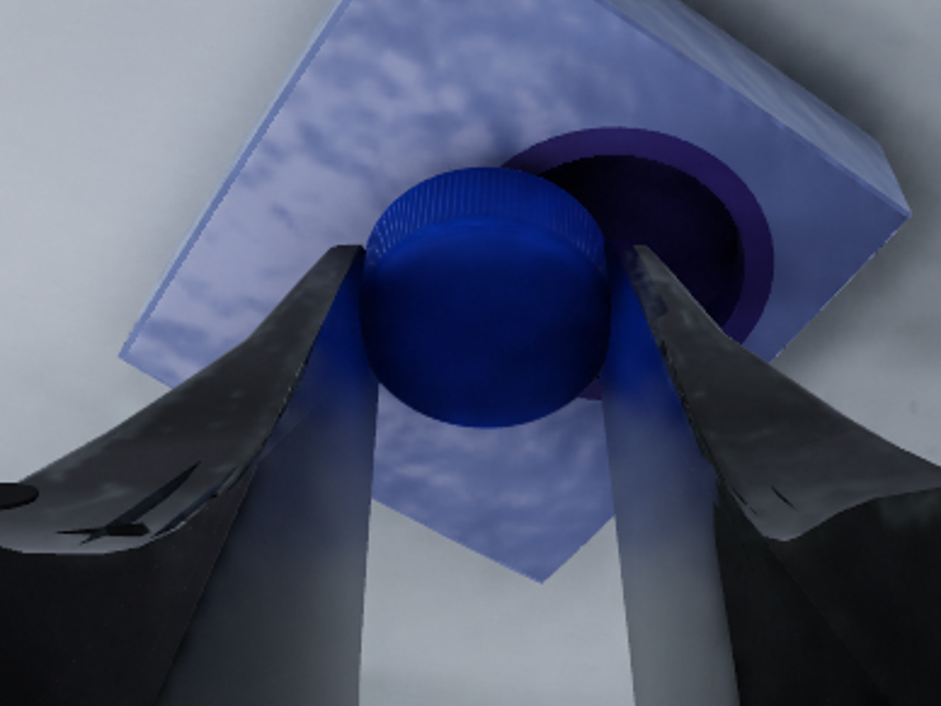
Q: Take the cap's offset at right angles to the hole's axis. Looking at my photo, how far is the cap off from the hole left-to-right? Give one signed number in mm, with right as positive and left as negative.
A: -16 mm
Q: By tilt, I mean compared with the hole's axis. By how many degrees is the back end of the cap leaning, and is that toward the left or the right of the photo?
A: 3°, toward the right.
